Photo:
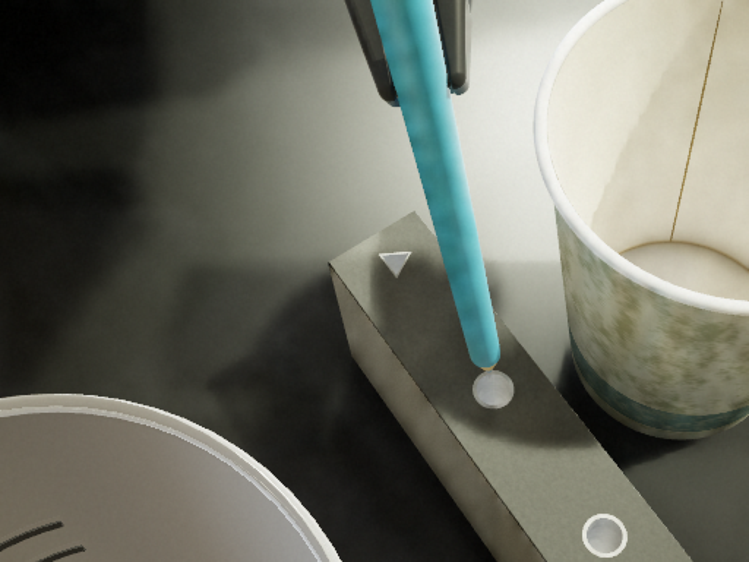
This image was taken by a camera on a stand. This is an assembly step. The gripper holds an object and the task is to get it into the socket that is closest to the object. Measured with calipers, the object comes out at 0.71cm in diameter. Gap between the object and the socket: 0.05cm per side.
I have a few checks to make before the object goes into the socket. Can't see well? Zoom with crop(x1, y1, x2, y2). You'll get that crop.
crop(410, 280, 560, 430)
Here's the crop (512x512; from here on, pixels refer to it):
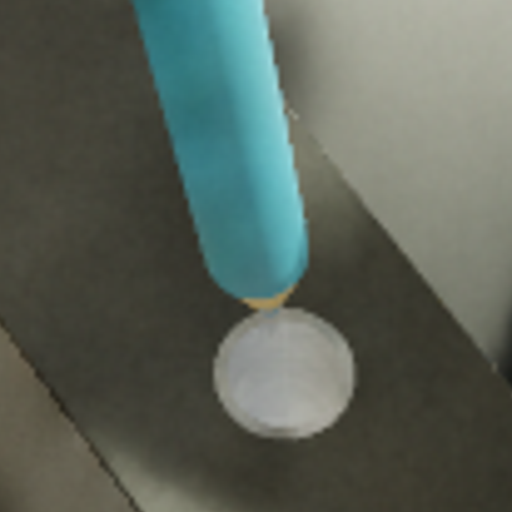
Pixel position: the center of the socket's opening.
x=284, y=373
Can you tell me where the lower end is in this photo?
x=270, y=309
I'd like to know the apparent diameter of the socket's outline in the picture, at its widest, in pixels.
115 px
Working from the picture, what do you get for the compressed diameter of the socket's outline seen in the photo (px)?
105 px
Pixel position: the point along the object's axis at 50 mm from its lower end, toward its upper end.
x=215, y=77
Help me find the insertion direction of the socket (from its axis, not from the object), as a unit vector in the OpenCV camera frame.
[0.09, 0.46, 0.88]
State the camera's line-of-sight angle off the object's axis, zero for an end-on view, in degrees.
16.4°
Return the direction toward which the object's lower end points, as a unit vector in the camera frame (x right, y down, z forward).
[0.16, 0.35, 0.93]
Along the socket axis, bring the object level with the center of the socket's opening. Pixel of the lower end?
x=270, y=322
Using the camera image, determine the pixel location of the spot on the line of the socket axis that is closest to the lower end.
x=284, y=360
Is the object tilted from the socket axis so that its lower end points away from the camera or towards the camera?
Away
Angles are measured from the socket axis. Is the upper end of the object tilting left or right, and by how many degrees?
Left, 3.7 degrees
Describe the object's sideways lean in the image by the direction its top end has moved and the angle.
Left, 3.7°
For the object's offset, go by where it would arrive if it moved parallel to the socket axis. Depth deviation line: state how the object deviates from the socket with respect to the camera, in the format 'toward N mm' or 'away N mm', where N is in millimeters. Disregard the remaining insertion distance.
away 4 mm
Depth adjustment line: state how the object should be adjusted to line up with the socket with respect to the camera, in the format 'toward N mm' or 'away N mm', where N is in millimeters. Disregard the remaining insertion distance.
toward 4 mm
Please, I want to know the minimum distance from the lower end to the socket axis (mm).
4 mm
